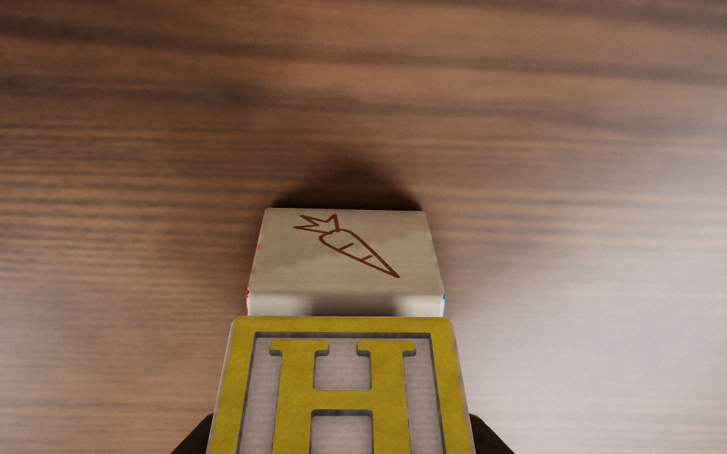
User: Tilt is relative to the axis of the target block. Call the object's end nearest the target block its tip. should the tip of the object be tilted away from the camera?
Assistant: yes
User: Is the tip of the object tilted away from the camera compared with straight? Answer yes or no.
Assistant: no
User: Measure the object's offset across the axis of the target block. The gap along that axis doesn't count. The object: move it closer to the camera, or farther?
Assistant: Farther
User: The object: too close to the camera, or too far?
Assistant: Too close
